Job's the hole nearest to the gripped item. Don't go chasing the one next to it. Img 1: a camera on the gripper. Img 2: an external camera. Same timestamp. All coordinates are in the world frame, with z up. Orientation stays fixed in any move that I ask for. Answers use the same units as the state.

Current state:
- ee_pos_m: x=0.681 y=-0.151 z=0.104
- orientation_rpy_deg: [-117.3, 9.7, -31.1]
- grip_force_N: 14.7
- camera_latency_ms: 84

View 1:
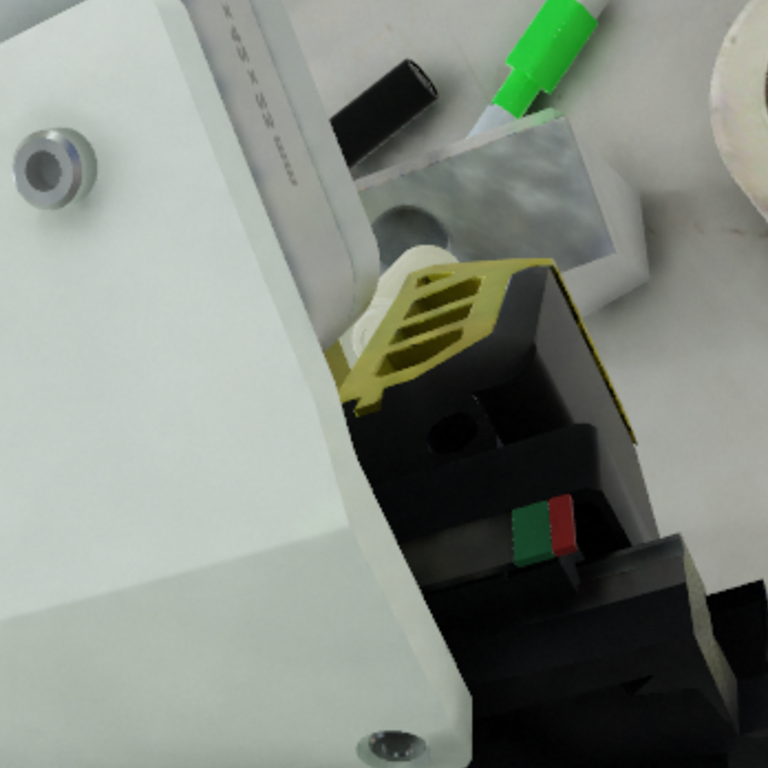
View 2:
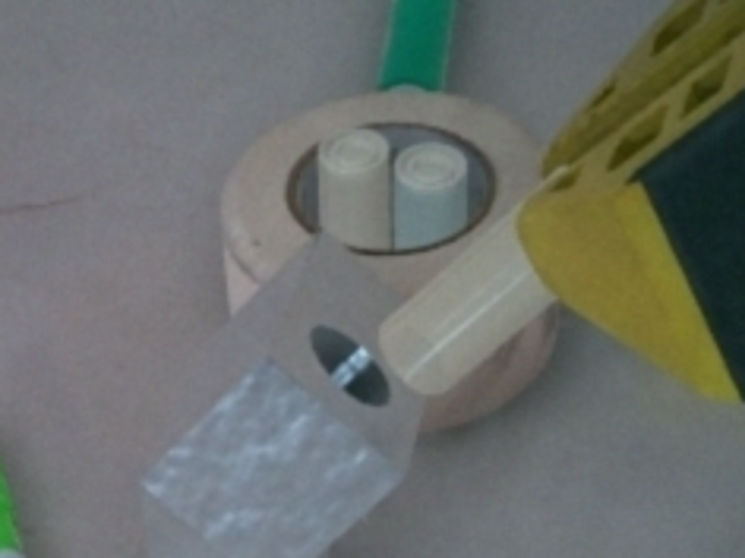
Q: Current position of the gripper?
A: x=0.681 y=-0.151 z=0.104
